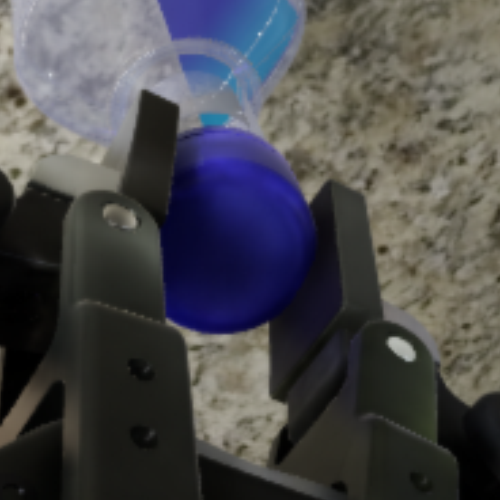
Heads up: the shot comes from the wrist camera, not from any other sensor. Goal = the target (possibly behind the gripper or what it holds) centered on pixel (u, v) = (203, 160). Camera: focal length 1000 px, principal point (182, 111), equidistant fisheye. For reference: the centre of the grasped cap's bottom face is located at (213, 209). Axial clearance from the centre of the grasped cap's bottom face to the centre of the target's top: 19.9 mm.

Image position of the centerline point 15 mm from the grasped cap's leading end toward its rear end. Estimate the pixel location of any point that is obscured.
(221, 240)
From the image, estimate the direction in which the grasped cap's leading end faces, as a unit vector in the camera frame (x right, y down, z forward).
[-0.06, -0.24, 0.97]
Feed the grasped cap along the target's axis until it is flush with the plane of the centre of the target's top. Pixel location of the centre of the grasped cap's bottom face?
(193, 147)
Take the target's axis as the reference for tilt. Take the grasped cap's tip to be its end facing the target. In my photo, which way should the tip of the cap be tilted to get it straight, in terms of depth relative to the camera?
Toward the camera
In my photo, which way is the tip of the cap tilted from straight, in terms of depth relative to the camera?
Away from the camera
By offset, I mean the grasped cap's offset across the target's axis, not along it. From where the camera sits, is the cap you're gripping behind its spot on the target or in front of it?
In front
